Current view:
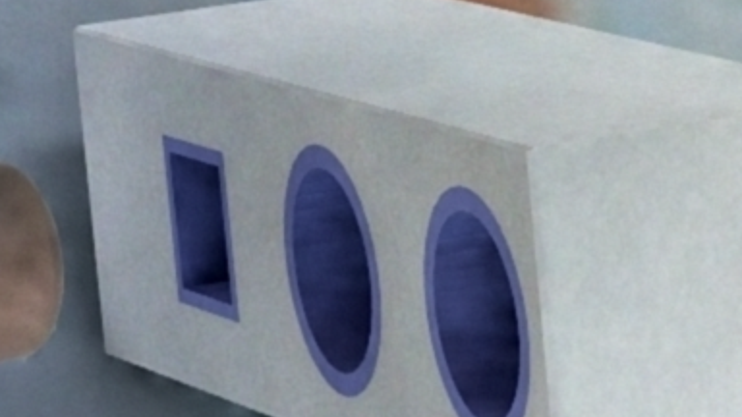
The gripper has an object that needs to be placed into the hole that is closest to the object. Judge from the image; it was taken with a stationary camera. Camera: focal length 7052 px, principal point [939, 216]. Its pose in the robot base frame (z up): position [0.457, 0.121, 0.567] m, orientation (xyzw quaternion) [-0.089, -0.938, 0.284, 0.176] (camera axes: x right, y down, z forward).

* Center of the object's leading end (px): [51, 252]
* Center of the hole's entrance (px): [331, 270]
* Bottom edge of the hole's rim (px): [348, 373]
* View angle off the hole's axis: 70°
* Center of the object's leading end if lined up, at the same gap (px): [61, 314]
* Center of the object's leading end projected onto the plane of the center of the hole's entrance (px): [322, 209]

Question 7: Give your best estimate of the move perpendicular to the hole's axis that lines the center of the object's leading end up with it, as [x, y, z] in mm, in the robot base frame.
[-0.4, 4.5, -2.8]

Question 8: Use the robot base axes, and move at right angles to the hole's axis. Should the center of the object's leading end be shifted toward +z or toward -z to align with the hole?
-z

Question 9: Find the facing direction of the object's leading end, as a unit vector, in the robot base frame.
[-1.00, -0.09, 0.00]
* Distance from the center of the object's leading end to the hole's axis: 5.4 mm
